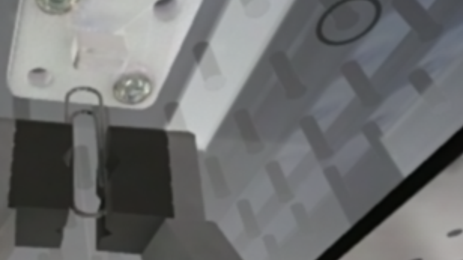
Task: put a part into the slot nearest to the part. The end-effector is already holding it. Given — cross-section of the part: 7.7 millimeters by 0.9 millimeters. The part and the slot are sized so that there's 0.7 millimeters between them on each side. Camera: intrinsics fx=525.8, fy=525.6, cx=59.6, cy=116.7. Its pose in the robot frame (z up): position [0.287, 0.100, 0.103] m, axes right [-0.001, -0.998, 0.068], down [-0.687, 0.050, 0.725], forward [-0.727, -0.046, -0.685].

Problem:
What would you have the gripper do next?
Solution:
Swing the part's tail end 4° to the right and 8° away from the viewer, pivoting on its leading end. Roll it 12° clockwise, as seen from its tail end. Shift the part 5 mm to the right and 5 mm away from the viewer. Then guide it straight in.
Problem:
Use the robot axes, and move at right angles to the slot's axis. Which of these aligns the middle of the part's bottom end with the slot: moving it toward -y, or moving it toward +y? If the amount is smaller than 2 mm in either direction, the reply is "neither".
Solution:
-y
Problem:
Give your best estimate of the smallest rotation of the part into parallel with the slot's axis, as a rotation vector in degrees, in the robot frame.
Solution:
[5, -7, 0]
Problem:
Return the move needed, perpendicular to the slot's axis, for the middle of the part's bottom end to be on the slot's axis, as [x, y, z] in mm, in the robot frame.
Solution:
[-4.1, -5.6, 0.0]
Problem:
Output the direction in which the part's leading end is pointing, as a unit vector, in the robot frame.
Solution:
[-0.12, -0.08, -0.99]
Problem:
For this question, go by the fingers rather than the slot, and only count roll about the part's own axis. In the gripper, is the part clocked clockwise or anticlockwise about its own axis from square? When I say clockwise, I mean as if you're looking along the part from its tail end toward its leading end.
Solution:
Anticlockwise
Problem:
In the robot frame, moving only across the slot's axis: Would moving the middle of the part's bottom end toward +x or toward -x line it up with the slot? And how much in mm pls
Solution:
-x, 4 mm
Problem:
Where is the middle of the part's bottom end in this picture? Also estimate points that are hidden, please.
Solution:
(83, 87)
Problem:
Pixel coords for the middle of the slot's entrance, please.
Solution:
(101, 61)
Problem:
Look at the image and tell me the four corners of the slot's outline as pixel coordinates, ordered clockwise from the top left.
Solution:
(82, 55), (123, 59), (120, 67), (80, 62)
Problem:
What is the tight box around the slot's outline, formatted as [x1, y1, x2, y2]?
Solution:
[80, 55, 123, 67]
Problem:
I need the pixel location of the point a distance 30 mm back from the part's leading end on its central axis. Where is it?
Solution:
(86, 196)
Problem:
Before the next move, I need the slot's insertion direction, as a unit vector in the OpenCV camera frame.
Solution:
[-0.07, -0.73, 0.69]
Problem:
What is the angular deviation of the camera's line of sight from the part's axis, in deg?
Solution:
36°
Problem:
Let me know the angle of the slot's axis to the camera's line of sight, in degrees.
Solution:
41°
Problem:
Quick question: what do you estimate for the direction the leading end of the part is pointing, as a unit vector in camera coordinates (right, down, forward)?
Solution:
[0.02, -0.64, 0.77]
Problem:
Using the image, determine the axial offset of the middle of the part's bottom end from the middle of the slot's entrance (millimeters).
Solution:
13 mm
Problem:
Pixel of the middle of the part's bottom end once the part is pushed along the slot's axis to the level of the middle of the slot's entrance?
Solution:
(77, 48)
